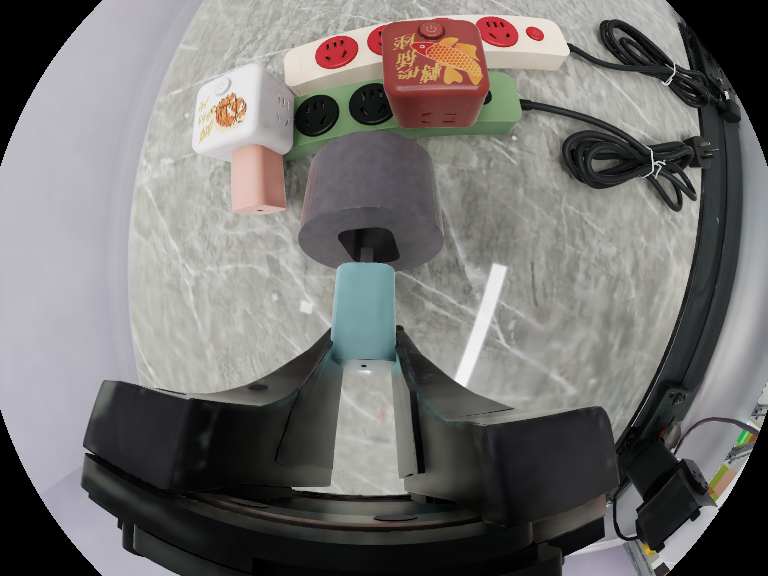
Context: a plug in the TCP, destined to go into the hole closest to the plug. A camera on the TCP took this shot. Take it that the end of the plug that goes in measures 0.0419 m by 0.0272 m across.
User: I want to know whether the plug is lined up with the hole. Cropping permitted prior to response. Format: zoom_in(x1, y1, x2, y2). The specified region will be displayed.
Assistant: zoom_in(240, 160, 490, 410)
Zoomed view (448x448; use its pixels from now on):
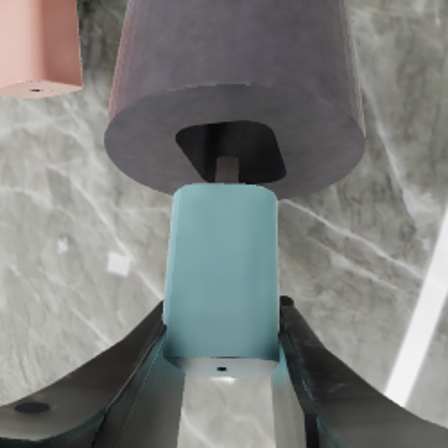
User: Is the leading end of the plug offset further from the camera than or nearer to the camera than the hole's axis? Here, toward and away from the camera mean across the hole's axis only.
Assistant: nearer
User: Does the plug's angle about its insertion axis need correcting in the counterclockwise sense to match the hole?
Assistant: Yes.
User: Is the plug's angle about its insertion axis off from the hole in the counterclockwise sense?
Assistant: No.
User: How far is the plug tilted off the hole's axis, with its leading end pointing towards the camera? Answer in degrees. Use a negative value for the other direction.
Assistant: -5
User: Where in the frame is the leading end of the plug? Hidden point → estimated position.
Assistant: x=228, y=168
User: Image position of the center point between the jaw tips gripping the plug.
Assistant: x=224, y=281
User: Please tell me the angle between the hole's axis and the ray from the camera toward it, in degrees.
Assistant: 64
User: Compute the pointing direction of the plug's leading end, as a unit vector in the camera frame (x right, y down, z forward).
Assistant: [0.01, -0.92, 0.39]
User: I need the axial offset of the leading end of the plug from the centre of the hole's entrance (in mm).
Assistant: 6.5
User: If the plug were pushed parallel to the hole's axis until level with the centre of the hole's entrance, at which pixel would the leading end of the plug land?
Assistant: x=228, y=148
